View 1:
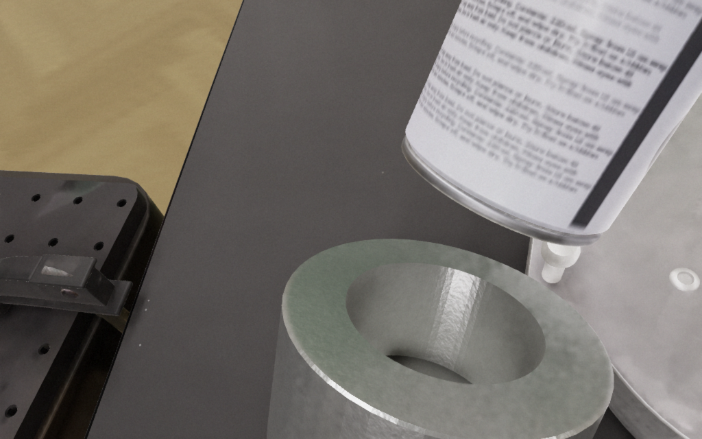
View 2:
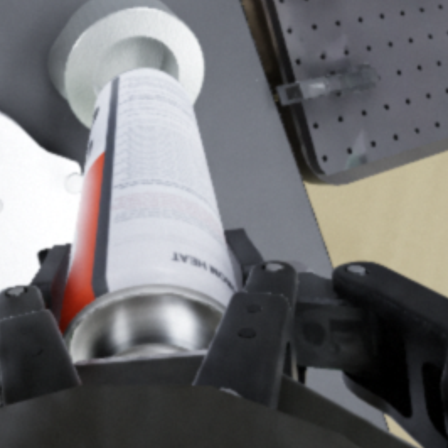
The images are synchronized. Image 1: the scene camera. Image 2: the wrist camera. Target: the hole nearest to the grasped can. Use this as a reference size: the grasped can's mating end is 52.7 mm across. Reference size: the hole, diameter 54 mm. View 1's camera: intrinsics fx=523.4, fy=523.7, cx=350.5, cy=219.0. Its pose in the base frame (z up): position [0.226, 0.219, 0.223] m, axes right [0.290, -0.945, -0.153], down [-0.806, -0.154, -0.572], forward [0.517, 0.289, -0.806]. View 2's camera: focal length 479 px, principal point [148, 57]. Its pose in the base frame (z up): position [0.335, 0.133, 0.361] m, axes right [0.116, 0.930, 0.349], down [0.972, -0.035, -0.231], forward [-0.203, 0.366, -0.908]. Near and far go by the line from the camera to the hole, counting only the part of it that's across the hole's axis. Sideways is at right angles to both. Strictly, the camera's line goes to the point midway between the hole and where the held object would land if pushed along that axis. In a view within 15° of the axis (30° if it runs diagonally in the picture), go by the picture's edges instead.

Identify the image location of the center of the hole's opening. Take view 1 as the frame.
[443, 313]

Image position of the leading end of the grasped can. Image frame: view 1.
[497, 186]

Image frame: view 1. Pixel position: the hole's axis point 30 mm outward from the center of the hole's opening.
[471, 213]

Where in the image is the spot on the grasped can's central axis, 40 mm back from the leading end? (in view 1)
[585, 25]

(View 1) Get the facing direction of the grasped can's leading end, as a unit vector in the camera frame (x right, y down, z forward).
[-0.35, 0.83, 0.43]

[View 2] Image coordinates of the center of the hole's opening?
[136, 78]

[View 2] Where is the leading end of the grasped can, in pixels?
[143, 111]

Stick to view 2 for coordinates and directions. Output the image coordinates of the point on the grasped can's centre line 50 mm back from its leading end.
[145, 164]

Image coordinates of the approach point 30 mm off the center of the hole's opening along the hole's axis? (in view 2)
[148, 99]

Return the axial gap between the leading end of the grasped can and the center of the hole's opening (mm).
37.4 mm

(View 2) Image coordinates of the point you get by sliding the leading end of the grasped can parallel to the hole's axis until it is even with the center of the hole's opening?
[129, 83]

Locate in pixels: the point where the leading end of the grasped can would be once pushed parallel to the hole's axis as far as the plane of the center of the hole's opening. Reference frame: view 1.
[461, 311]

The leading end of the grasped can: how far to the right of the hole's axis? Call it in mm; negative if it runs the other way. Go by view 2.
-5.4

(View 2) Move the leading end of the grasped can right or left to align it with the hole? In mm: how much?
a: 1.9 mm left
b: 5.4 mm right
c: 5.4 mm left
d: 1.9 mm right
b

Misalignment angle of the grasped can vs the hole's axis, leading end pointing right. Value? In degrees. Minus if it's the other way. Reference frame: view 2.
11.1

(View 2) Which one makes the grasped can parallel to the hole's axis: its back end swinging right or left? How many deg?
Right, 11.1 degrees

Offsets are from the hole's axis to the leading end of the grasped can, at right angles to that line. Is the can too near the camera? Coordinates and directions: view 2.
No

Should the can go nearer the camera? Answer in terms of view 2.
Yes
